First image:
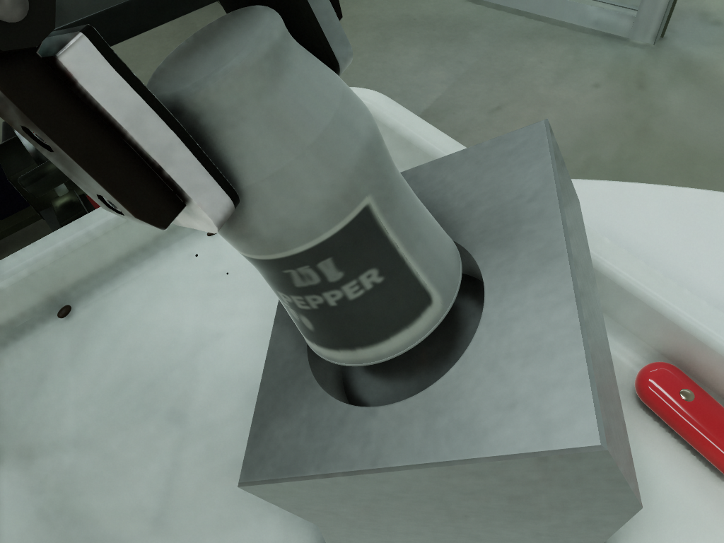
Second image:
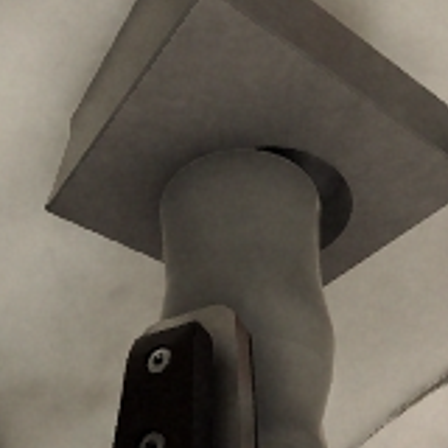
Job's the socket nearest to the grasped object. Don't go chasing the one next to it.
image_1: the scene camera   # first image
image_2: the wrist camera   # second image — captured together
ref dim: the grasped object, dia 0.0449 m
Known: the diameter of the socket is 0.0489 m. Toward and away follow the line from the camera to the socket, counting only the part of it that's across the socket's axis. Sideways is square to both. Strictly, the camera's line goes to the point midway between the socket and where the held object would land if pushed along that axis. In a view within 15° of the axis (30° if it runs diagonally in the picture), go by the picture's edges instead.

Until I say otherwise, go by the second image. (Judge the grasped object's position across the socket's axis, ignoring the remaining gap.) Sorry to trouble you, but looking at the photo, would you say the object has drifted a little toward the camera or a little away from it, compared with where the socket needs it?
toward

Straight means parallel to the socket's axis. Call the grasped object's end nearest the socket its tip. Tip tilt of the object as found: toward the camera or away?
As found, the tip is tilted 4° away from the camera.

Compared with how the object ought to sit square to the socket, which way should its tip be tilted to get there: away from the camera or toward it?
Toward it

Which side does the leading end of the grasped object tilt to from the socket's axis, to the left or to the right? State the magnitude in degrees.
1° left
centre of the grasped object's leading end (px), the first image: (376, 287)
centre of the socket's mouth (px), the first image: (389, 313)
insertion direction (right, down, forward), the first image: [0.50, 0.56, 0.66]
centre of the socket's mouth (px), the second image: (265, 212)
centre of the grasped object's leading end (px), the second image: (239, 214)
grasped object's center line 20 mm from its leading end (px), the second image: (241, 267)
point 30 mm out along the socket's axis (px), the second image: (270, 300)
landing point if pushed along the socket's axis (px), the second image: (239, 208)
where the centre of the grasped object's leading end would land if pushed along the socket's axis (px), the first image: (381, 292)

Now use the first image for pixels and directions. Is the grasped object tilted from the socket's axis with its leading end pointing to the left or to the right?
left
